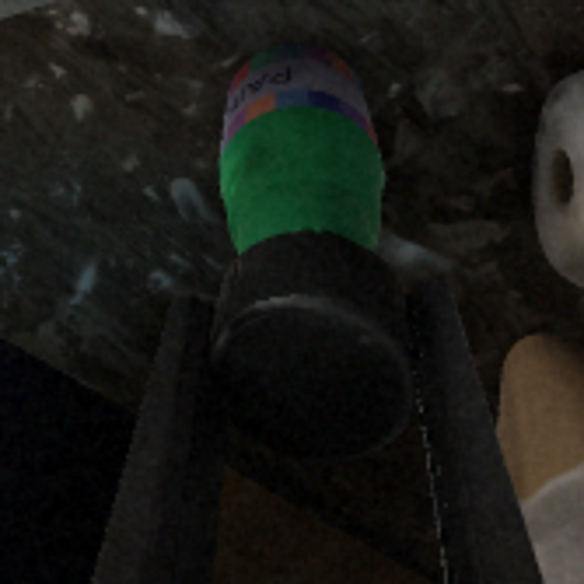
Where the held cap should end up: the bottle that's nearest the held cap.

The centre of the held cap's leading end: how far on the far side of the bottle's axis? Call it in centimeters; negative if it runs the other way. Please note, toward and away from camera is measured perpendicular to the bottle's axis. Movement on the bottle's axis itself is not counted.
0.2

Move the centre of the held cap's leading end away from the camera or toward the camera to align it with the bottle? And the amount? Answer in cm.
toward, 0.2 cm

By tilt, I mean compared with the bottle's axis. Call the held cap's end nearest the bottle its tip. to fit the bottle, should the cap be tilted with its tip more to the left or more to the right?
left

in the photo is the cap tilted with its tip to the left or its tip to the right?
right
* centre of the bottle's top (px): [308, 290]
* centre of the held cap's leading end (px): [313, 309]
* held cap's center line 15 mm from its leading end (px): [310, 374]
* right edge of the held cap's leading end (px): [411, 313]
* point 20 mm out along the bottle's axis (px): [314, 377]
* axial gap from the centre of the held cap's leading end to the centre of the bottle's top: 0.3 cm
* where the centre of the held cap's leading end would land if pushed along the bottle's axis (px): [312, 299]
